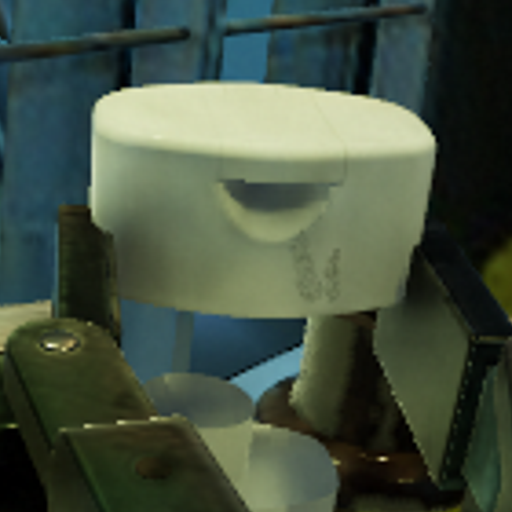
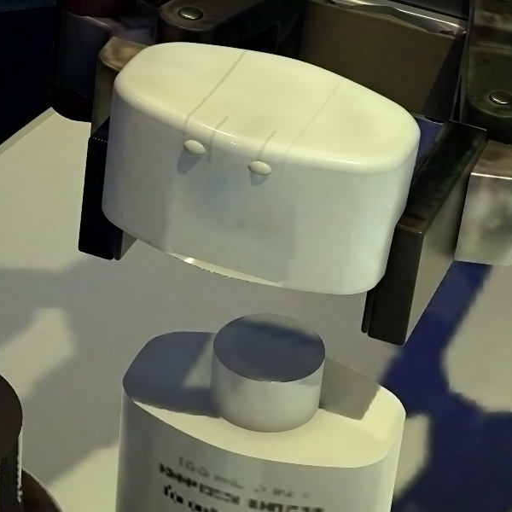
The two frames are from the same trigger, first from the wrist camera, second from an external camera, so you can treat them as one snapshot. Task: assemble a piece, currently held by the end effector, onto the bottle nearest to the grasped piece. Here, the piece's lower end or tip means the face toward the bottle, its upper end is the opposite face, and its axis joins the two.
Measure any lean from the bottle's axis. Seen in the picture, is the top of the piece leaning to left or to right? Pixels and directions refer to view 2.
right
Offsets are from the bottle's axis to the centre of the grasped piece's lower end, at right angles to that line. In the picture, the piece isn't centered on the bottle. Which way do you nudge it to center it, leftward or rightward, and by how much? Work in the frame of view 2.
Rightward, 5.1 mm
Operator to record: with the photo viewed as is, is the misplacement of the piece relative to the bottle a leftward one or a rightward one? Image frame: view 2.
Leftward
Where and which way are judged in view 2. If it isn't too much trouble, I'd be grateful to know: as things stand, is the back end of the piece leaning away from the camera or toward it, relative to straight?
Away
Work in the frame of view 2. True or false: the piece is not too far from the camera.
False
